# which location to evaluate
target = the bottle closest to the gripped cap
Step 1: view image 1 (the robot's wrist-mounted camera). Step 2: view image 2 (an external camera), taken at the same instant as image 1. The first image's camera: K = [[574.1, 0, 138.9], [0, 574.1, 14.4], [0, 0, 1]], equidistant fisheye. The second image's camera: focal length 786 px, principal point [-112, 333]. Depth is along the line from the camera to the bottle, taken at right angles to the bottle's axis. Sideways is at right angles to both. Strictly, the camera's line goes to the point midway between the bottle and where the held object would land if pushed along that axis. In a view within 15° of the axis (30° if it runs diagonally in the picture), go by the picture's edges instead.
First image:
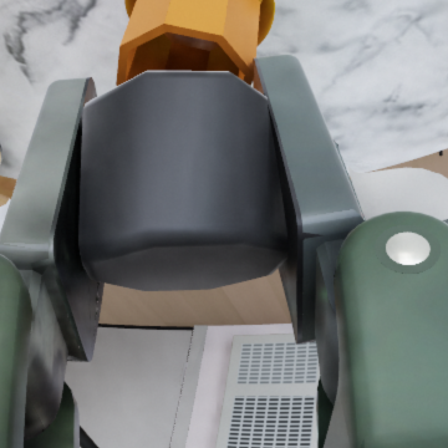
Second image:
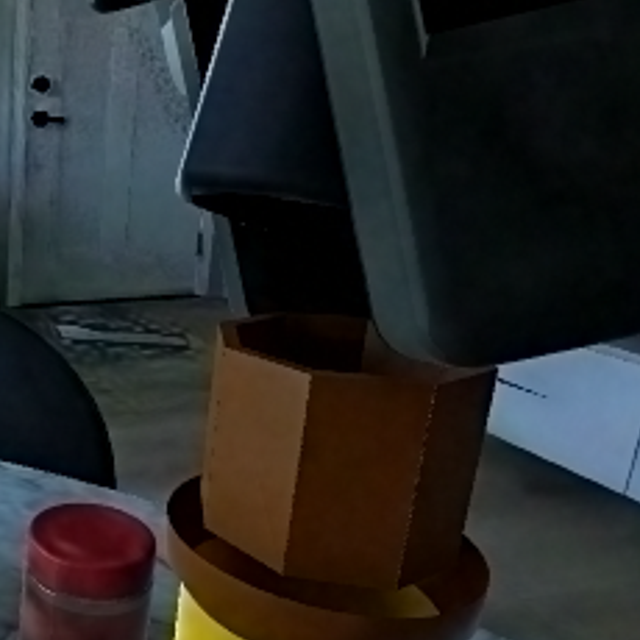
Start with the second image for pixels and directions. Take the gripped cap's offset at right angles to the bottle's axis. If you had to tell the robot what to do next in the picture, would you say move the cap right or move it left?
I'd say move it right.

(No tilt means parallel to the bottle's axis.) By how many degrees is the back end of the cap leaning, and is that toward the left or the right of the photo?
8.2°, toward the right.

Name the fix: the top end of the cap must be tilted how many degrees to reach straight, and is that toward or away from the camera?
16.1 degrees toward the camera

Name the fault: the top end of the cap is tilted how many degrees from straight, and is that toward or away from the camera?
16.1 degrees away from the camera

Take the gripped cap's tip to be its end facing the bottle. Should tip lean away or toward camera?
away
